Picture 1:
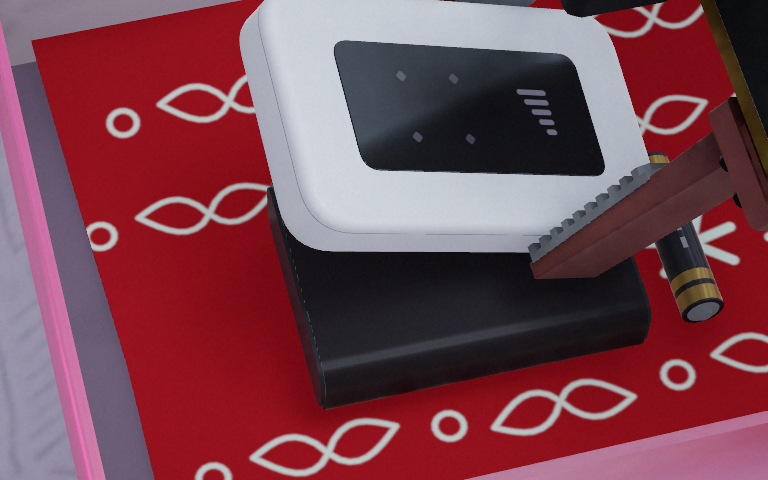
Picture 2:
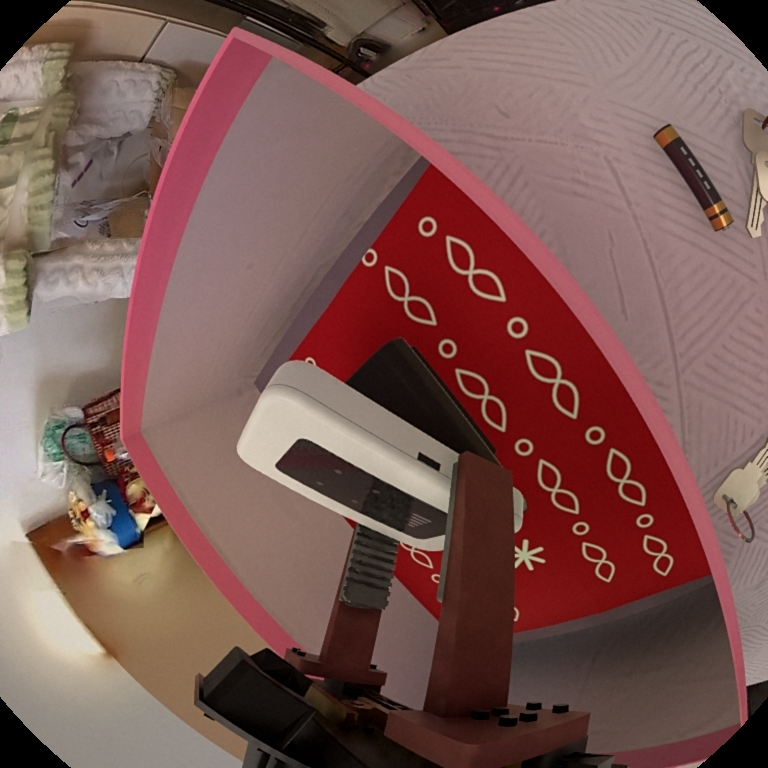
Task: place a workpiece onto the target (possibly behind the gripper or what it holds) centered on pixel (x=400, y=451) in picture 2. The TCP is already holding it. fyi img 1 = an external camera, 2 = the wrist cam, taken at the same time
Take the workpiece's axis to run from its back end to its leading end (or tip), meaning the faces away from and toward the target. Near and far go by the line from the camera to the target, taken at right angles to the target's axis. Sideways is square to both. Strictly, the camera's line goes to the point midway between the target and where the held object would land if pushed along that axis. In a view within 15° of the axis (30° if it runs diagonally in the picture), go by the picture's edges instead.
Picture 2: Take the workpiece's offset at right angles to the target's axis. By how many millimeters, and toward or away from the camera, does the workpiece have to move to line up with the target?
11.9 mm away from the camera.
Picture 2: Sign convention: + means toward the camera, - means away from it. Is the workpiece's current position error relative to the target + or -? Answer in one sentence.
The error is +.
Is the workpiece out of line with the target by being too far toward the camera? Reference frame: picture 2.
Yes
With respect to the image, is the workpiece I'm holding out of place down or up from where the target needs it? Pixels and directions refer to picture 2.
up
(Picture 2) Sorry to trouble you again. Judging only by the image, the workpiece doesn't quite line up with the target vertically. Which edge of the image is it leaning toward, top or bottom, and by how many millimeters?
Top, 0.7 mm
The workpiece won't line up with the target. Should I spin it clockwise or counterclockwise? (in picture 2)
Spin it 2° clockwise.
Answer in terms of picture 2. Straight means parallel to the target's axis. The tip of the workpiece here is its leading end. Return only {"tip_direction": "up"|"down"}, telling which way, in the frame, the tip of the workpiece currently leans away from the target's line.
{"tip_direction": "up"}
